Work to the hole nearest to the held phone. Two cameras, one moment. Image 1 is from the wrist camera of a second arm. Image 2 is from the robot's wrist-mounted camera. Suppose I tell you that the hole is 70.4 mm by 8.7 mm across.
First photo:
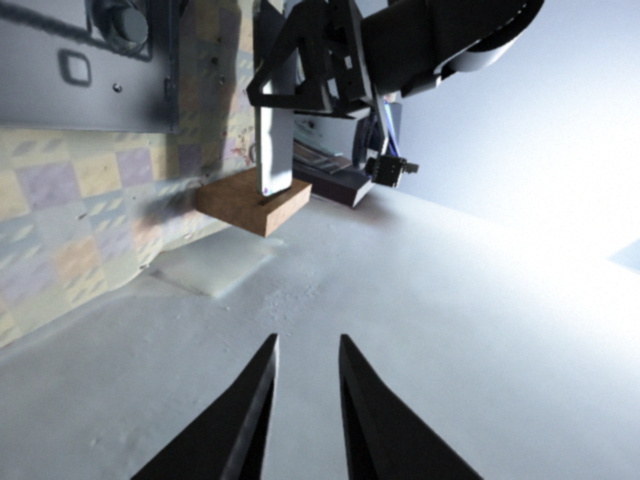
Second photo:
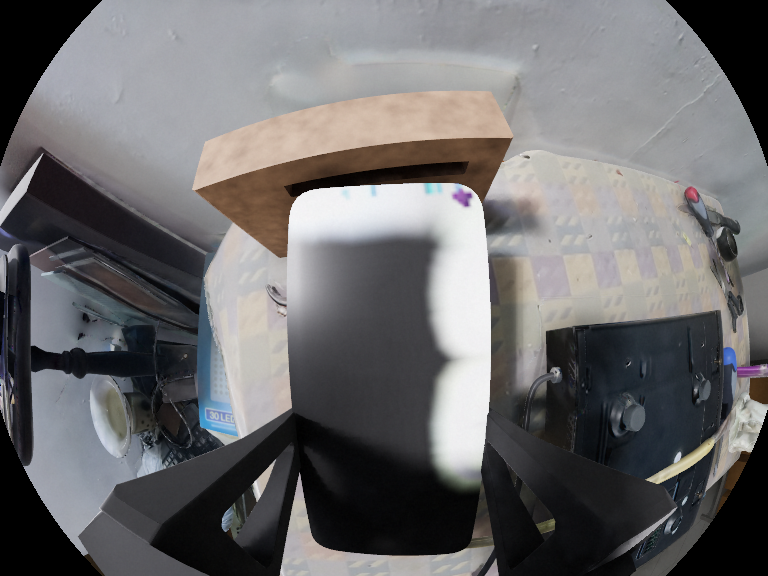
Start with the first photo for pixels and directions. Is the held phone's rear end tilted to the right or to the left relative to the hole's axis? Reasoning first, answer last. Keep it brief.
Leading end at (275, 190)
50 mm back along its center line: (276, 144)
If it were straight, that would be at (280, 145)
The difference has a component of 5.1 px to the left
At about 0.98 px/mm, that's 5.1 / 0.98 = 5.2 mm
Its rear end leans asin(5.2 / 50) = 6° that way, so its leading end points to the right
Answer: left

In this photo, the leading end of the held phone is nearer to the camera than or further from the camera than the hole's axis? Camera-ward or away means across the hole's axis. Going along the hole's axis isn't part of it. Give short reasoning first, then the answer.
The first photo: leading end at (275, 190), hole at (275, 194)
The second photo: leading end at (384, 187), hole at (375, 176)
Let g be the gap along the axis, d the offset away from the first photo's camera, and s the offset to the right in the first photo
s ≈ -0.9 mm
In the first photo it looks 4.4 mm out along the axis: 0.92 g + 0.4 d = 4.4
In the second photo it looks 2.7 mm across the axis (right is positive): -0.88 d - 0.47 s = 2.7
Solving: g = 5.9 mm, d = -2.6 mm
Answer: nearer

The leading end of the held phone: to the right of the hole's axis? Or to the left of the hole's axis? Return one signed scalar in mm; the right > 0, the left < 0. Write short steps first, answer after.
Leading end at (275, 190), hole at (275, 194)
Gap along the axis ≈ 6.0 mm
Pushed straight in, it lands at (274, 195)
Its miss has a component of 0.8 px to the left
Scale that way ≈ 0.89 px/mm
Offset = 0.8 / 0.89 = 0.9 mm
Answer: -0.9

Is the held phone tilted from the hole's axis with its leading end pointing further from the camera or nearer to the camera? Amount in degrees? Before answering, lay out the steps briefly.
If it were straight, the held phone would be seen about 67° from end-on
It's seen about 76° from end-on
Its rear end leans 76 - 67 = 9° further from the camera, so its leading end points nearer to the camera
Answer: 9 degrees nearer

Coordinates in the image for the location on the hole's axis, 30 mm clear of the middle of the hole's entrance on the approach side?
(278, 169)

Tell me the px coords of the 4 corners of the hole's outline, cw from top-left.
(255, 203), (285, 185), (292, 187), (263, 206)

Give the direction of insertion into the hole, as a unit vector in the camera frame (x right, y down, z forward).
[-0.20, 0.83, 0.52]

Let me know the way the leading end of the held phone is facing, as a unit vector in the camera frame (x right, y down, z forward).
[-0.08, 0.91, 0.41]

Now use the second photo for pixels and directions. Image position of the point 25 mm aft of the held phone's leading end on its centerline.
(386, 254)

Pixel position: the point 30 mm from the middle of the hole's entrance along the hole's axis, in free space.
(384, 249)

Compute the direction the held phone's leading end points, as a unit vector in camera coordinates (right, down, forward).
[-0.02, -1.00, 0.06]

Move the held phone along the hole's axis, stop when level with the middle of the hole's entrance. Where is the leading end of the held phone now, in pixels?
(382, 174)
